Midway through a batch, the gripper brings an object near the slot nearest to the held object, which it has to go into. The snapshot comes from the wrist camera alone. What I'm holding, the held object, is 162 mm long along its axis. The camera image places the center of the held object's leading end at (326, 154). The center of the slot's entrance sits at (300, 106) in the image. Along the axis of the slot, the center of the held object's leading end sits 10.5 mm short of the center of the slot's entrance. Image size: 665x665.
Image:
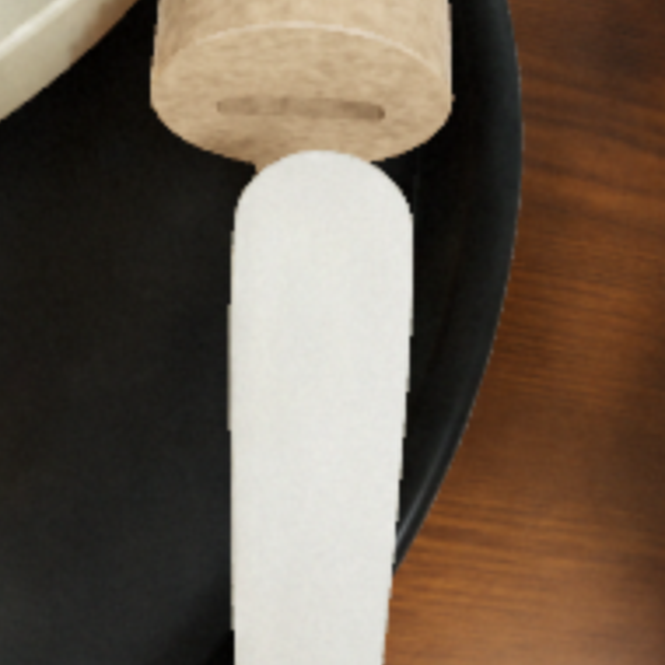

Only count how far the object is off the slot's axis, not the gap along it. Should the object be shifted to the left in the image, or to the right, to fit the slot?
It should be shifted to the left.
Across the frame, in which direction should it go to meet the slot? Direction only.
left
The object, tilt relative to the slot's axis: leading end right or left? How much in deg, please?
right, 1°
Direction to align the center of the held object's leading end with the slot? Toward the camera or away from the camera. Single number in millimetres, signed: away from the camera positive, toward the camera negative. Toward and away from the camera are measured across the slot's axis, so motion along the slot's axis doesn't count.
6.1
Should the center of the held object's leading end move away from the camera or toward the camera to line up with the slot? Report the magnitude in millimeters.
away, 6.1 mm
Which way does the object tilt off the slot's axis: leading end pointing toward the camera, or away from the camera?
away
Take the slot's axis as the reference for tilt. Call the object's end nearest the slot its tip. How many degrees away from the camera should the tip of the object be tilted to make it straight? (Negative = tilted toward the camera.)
-10°
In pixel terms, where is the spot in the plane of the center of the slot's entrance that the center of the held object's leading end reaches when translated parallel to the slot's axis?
(328, 86)
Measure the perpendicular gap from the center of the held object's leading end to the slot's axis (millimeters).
7.1 mm
